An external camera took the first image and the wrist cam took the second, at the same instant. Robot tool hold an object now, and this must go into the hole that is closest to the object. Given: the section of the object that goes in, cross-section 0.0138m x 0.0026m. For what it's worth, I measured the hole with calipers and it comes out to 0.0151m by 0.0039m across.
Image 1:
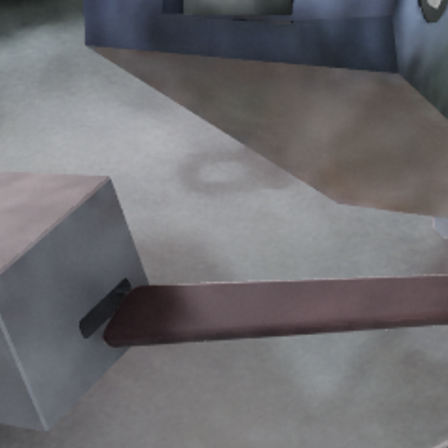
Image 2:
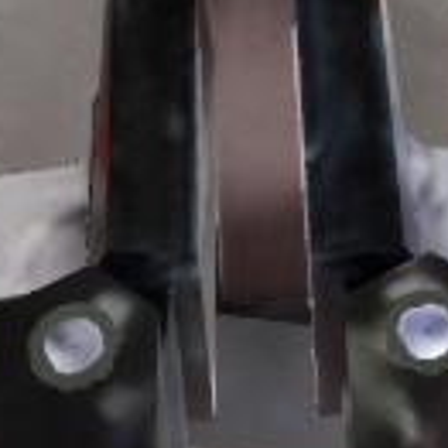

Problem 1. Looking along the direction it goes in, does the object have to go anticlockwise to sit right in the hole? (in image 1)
No
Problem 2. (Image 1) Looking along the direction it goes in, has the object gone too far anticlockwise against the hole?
Yes
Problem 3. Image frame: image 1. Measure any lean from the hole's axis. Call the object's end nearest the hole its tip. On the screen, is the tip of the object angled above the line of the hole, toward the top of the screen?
No
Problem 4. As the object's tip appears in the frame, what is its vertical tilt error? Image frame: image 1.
Tip tilted down
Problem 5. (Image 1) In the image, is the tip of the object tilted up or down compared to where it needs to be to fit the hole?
down
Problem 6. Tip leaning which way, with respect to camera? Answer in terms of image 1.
Away from the camera.
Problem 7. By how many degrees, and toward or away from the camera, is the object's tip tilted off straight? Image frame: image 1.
3 degrees, away from the camera.
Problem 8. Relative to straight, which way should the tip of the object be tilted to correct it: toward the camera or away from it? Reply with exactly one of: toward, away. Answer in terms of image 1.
toward
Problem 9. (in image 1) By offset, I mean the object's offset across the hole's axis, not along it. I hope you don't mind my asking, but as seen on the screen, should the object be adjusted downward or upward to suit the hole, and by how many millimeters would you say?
Upward, 1 mm
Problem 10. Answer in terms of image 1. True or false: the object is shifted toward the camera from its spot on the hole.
True
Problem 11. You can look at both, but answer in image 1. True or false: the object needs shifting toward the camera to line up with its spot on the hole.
False
